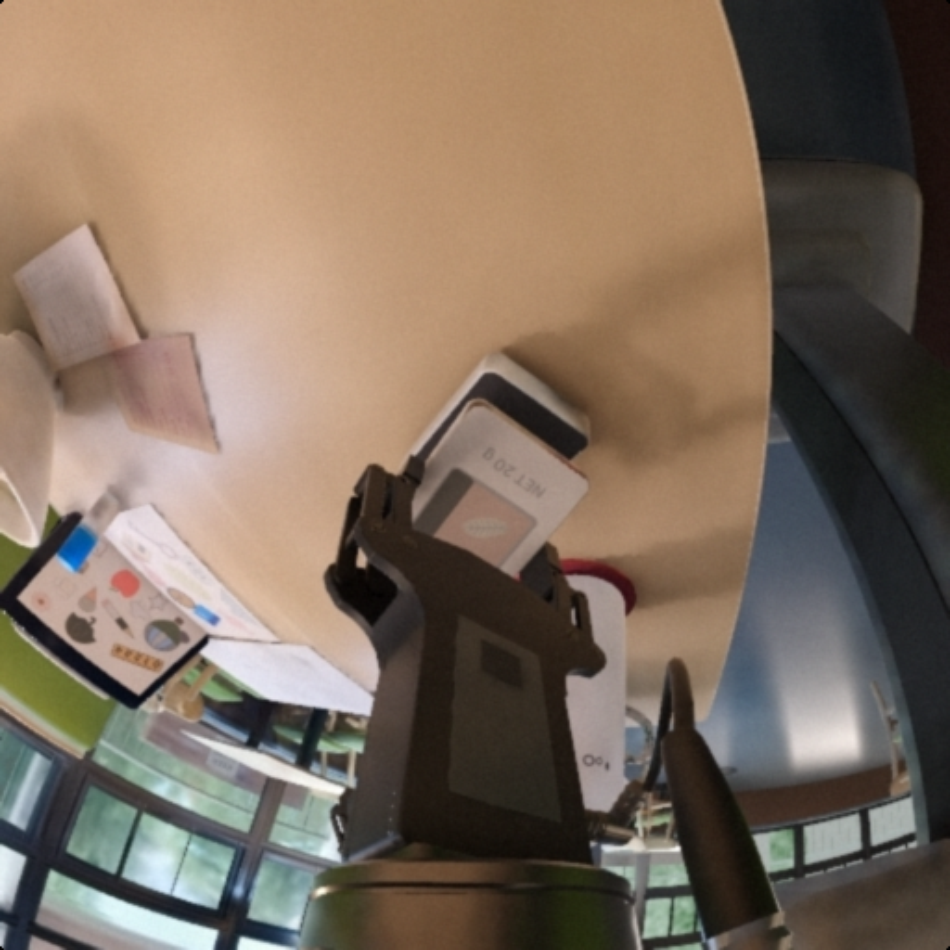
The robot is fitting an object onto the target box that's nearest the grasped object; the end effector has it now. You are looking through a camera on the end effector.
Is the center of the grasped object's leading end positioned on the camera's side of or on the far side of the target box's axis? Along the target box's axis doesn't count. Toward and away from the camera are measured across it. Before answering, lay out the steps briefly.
Leading end at [473, 515], target box at [484, 463]
Gap along the axis ≈ 28.0 mm
Pushed straight on, it lands at [482, 473]
Its miss has a component of 9.6 px away from the camera
Scale that way ≈ 1.55 px/mm
Offset = 9.6 / 1.55 = 6.2 mm
=> Far side
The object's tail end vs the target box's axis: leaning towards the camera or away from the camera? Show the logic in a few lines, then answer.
If it were straight, the object would be seen about 48° from end-on
It's seen about 25° from end-on
Its tail end leans 48 - 25 = 23° towards the camera, so its leading end points away from the camera
=> Towards
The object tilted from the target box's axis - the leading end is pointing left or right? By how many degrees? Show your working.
Leading end at [473, 515]
10 mm back along its center line: [473, 525]
If it were straight, that would be at [469, 532]
The difference has a component of 2.6 px right
At about 2.37 px/mm, that's 2.6 / 2.37 = 1.1 mm
Its tail end leans asin(1.1 / 10) = 6° that way, so its leading end points left
=> Left, 6°
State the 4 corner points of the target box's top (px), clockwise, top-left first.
[487, 364], [596, 441], [482, 536], [390, 483]
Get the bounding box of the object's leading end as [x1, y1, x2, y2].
[362, 392, 590, 614]
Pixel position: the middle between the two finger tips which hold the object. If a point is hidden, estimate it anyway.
[474, 519]
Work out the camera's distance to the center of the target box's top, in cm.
21.8 cm
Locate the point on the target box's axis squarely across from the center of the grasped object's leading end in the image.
[475, 506]
